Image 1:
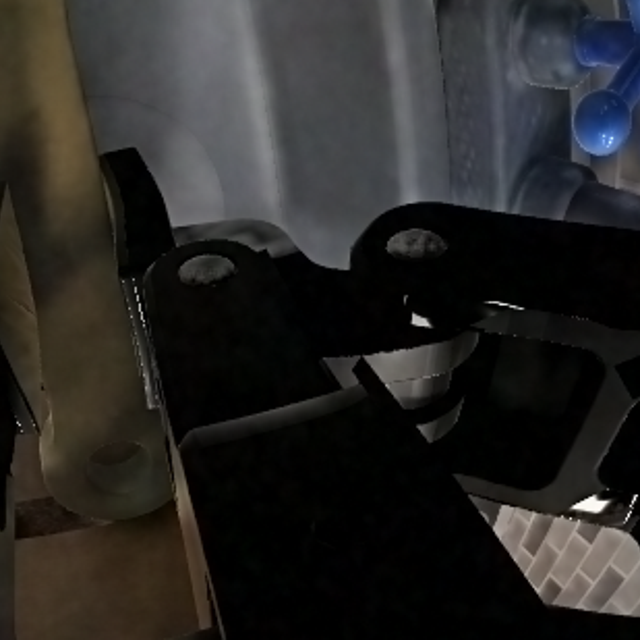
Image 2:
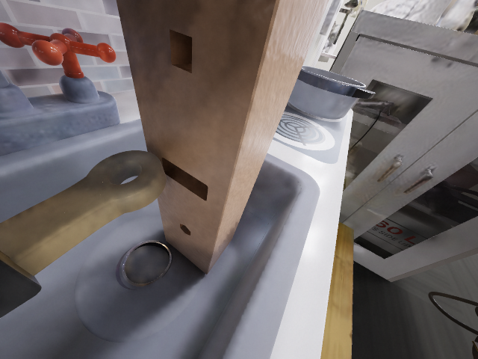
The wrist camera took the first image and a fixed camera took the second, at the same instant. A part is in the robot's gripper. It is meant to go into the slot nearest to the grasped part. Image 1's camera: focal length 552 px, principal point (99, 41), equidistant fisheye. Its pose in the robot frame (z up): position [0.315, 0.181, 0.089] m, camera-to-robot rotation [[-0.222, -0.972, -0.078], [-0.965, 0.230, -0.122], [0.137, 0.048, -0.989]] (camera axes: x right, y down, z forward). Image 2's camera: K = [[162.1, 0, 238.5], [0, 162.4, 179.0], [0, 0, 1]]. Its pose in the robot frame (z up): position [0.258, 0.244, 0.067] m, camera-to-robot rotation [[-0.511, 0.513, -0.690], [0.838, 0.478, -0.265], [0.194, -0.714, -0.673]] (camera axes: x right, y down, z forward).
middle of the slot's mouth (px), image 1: (59, 513)
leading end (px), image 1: (131, 503)
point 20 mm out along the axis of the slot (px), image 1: (31, 454)
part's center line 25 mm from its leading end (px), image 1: (105, 411)
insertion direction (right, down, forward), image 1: [0.22, 0.97, 0.08]
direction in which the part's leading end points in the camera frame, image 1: [0.21, 0.98, -0.07]
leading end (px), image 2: (157, 161)
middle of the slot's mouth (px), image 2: (184, 179)
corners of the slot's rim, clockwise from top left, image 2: (161, 156), (208, 186), (206, 201), (163, 173)
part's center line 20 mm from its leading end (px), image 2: (116, 187)
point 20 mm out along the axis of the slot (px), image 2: (146, 204)
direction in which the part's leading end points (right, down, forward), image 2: [0.56, -0.59, 0.58]
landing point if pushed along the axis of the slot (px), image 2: (161, 159)
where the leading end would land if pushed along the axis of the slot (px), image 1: (133, 509)
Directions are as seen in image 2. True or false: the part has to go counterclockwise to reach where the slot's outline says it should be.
False.
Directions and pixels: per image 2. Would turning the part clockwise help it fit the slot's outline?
Yes.
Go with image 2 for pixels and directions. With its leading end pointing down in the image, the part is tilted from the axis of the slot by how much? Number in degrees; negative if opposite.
-4.1
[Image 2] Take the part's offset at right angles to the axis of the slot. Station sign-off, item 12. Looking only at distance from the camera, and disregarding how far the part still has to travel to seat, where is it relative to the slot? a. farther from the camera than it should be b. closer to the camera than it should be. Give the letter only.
a
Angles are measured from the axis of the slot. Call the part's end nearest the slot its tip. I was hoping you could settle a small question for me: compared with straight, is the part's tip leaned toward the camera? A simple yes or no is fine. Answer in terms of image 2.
Yes
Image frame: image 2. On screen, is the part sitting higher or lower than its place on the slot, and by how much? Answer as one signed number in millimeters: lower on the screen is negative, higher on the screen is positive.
+13 mm
